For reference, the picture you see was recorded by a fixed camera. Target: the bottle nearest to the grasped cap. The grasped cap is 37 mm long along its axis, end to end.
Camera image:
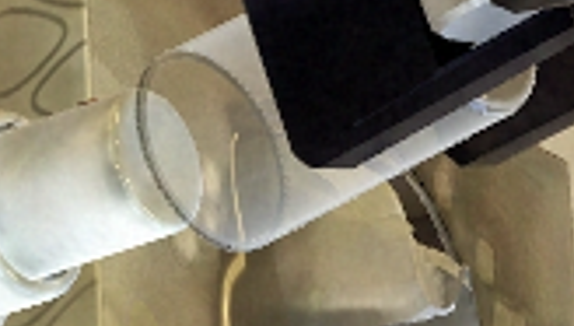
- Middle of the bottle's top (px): x=160, y=157
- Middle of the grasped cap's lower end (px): x=210, y=151
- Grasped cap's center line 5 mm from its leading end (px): x=245, y=133
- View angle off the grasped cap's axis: 55 degrees
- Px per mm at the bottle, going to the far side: 5.2
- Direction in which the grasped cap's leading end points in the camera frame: [-0.68, 0.37, 0.63]
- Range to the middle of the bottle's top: 52.9 cm
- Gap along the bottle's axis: 4 mm

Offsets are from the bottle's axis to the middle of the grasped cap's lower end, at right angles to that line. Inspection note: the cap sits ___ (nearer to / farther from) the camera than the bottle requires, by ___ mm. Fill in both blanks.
Farther from, 4 mm

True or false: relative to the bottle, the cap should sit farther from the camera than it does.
False

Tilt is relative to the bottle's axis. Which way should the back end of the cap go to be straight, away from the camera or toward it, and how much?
Away from the camera, 3 degrees.

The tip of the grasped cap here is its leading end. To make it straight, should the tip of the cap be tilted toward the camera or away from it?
The tip should be tilted 3° toward the camera.

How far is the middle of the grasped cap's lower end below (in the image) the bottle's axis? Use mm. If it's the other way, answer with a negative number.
1

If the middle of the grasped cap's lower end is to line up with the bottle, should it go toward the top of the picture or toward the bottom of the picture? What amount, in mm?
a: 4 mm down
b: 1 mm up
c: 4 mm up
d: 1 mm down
b
